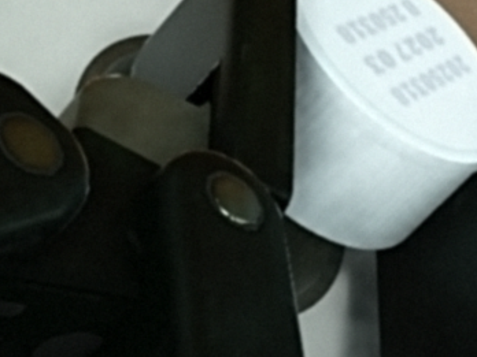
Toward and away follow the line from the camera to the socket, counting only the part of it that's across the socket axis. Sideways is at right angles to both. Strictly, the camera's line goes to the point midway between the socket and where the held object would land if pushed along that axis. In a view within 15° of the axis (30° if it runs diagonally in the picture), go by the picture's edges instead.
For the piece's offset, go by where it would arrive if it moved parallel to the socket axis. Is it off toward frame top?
No
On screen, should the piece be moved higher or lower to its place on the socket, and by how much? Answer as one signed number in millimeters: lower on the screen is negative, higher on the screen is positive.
+4 mm
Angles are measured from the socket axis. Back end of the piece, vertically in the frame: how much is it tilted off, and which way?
5°, up
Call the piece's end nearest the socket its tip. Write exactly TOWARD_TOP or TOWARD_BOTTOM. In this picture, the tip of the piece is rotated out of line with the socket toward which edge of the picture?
TOWARD_BOTTOM
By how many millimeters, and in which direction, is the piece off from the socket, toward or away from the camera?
5 mm away from the camera
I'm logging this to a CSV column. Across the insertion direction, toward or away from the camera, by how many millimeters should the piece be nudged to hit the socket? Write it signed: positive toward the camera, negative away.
5
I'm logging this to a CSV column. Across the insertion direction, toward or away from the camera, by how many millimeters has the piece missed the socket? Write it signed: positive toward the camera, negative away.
-5
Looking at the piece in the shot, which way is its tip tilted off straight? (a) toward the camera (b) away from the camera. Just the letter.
a
